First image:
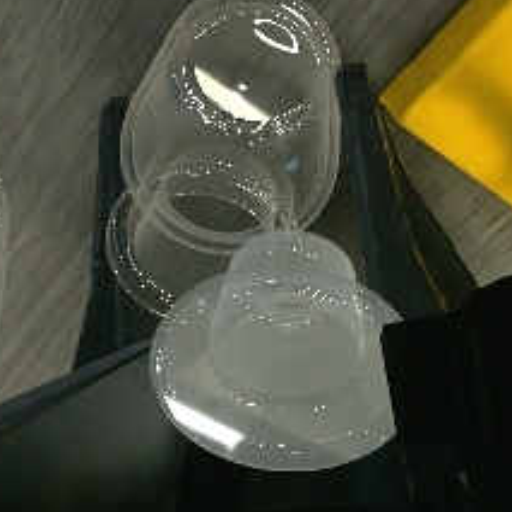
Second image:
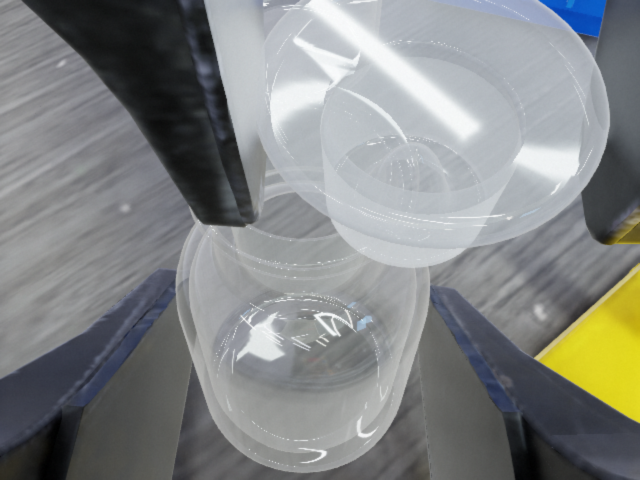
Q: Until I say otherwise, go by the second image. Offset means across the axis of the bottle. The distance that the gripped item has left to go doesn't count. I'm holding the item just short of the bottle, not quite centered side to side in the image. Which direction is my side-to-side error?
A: Rightward.

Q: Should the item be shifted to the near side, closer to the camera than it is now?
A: No
